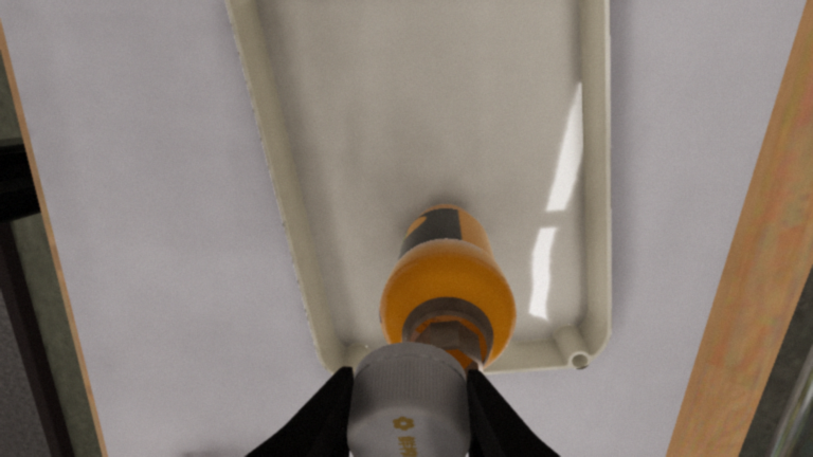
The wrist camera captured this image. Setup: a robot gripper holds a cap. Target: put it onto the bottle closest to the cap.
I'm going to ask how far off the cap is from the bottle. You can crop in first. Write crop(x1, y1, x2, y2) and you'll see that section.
crop(290, 177, 570, 457)
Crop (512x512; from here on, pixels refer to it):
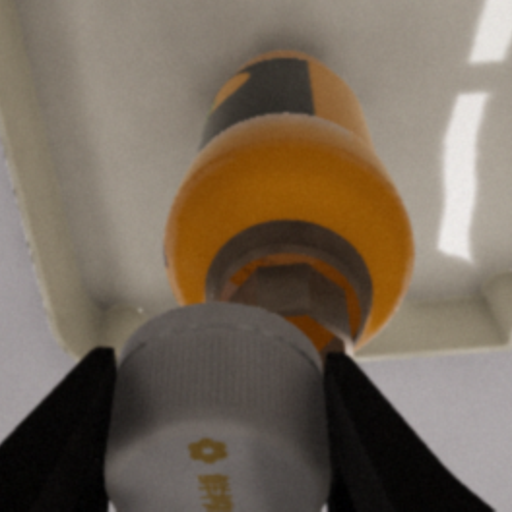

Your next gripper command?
Swing the cap's back end 3° to the left and 13° toward the viewer, pivoting on its leading end. Shift the cap 11.7 mm to the right and 16.5 mm away from the viewer. Then push it straight on.

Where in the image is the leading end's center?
(219, 373)

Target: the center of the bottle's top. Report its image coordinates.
(289, 365)

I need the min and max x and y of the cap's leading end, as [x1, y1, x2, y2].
[117, 300, 322, 436]

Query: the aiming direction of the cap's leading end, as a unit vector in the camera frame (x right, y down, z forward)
[0.03, -0.52, 0.86]

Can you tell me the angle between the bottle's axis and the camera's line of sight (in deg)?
38°

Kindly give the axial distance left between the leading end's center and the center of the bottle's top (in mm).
24.0 mm

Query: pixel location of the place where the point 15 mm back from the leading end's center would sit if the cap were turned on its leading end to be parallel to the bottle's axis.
(211, 447)

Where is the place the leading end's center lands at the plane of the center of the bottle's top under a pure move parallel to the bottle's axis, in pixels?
(229, 286)
